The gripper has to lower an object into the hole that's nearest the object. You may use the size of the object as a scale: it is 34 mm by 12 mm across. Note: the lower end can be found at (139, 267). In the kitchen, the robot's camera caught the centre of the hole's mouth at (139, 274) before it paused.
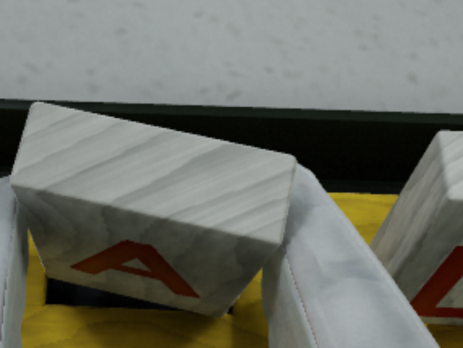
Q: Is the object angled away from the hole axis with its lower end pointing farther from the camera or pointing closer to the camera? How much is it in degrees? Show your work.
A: If it were straight, the object would be seen about 25° from end-on
It's seen about 12° from end-on
Its back end leans 25 - 12 = 13° closer to the camera, so its lower end points farther from the camera
=> 13° farther

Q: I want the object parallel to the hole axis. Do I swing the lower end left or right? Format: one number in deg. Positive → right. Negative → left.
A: 1

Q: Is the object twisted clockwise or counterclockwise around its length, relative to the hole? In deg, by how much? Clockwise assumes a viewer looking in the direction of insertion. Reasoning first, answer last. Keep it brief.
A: Across its lower end, its midline runs from (52, 247) to (229, 288)
Matched to the hole, that would run from (49, 262) to (231, 272)
So it's rolled about 10° clockwise
=> 10° clockwise

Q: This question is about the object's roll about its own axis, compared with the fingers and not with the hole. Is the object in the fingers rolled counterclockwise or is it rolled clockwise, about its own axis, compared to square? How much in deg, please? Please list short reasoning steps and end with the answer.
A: Across its lower end, its midline runs from (52, 247) to (229, 288)
Square in the fingers, that would run from (49, 268) to (231, 266)
So it's rolled about 14° clockwise
=> 14° clockwise
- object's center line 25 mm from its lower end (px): (144, 233)
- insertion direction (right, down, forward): [0.06, 0.47, 0.88]
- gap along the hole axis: 4.1 mm
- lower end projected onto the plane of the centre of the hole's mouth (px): (139, 276)
